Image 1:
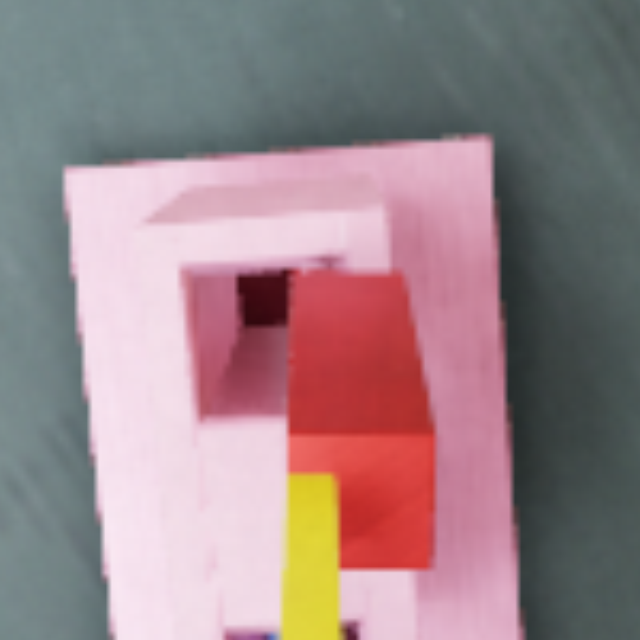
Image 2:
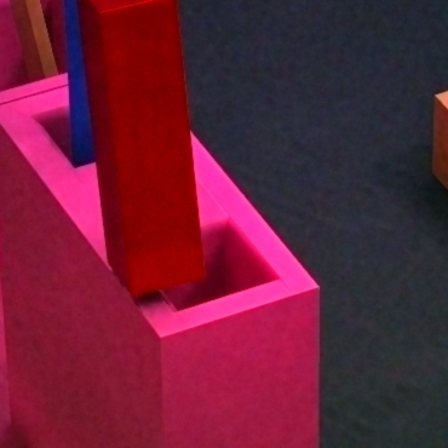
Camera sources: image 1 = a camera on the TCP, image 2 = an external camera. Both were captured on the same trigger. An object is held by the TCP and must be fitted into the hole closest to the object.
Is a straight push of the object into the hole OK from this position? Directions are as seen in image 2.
No. Swing the object's rear end 4° right and 9° toward the camera, pivoting on its leading end. Twist it 5° counterclockwise, as seen from its rear end. Move the object 9 mm right and 6 mm away from the camera. Then slide it straight in.
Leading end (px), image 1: (347, 324)
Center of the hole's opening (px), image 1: (270, 341)
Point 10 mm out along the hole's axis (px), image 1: (267, 353)
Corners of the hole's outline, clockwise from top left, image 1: (182, 267), (345, 255), (357, 414), (197, 427)
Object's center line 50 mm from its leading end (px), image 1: (357, 465)
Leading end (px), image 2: (156, 271)
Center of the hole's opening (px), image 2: (201, 262)
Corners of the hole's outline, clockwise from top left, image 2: (127, 247), (227, 216), (277, 277), (175, 310)
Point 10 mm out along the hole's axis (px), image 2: (200, 221)
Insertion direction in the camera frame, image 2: [0.01, 0.81, 0.59]
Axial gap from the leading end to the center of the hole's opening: 3 mm
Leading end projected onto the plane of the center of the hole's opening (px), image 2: (156, 283)
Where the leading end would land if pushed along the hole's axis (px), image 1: (347, 321)
